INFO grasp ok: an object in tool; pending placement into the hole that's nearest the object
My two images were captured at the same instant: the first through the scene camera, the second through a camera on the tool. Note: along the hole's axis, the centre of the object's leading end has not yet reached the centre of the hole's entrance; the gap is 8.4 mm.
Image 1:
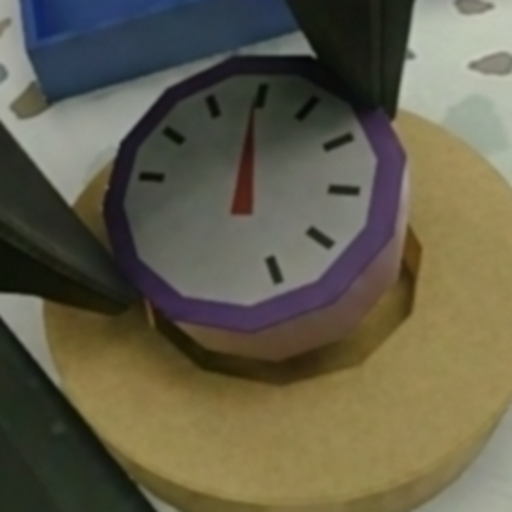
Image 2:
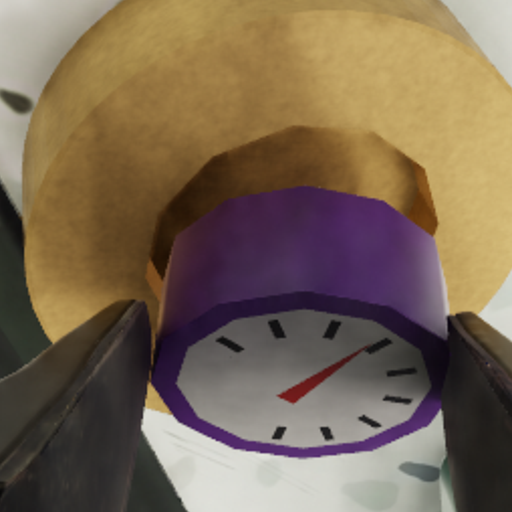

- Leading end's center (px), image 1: (267, 231)
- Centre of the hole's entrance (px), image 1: (273, 257)
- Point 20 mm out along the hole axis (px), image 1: (267, 188)
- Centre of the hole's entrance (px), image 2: (296, 249)
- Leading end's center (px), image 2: (304, 281)
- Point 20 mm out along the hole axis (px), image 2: (326, 332)
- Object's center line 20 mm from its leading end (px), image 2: (303, 385)
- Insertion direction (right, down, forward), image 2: [-0.23, -0.60, 0.76]
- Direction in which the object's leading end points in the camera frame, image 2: [0.02, -0.72, 0.69]
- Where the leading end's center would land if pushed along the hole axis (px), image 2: (292, 249)
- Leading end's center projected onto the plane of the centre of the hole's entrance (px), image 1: (269, 258)
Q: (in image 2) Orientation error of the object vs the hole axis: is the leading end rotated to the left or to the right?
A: Right
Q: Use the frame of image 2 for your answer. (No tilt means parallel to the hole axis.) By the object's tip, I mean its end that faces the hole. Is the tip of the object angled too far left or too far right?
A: Too far right
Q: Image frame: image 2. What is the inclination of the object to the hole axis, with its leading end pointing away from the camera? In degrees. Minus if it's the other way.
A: -4
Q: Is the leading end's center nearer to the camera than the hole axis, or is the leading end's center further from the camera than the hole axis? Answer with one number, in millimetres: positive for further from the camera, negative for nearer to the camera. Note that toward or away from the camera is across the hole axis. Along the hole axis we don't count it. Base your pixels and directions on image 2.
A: -0.5
